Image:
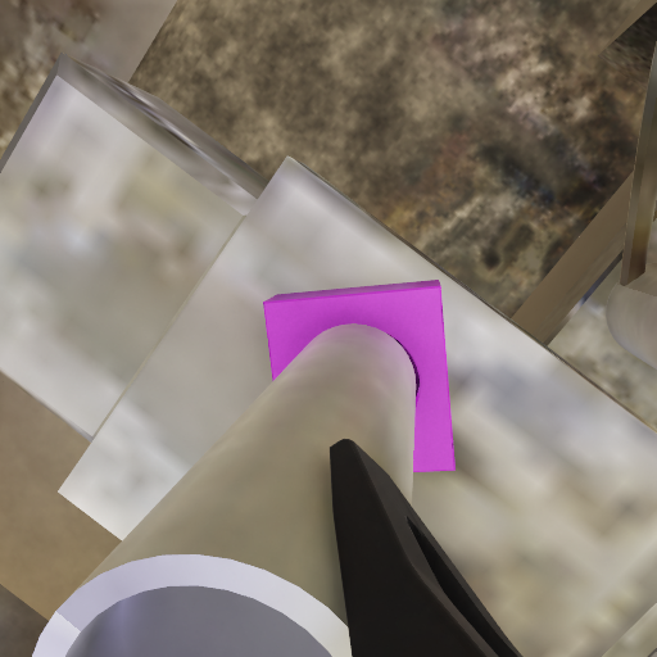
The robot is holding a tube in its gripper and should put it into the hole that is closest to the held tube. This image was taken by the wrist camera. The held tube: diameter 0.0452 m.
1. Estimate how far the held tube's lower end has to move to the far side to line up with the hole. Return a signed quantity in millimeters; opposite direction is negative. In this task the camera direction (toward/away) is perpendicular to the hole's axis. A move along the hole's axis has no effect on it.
2.3
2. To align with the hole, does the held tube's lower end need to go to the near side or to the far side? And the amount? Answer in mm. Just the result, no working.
far side, 2.3 mm
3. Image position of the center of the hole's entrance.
(359, 385)
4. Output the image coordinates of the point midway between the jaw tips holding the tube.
(244, 527)
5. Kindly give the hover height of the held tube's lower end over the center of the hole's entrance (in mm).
8.8 mm
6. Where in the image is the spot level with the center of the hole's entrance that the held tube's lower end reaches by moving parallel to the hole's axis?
(356, 378)
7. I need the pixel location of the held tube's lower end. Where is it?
(354, 384)
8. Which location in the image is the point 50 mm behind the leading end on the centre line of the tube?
(336, 426)
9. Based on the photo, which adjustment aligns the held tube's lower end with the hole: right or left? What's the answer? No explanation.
right
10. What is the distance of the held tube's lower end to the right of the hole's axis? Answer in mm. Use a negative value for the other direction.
-1.9
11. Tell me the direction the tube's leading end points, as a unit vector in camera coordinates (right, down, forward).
[0.14, -0.16, 0.98]
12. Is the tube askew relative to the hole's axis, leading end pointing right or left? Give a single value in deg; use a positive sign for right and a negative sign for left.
1
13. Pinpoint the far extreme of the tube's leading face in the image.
(334, 438)
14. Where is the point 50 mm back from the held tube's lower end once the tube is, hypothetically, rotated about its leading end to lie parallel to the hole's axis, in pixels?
(337, 427)
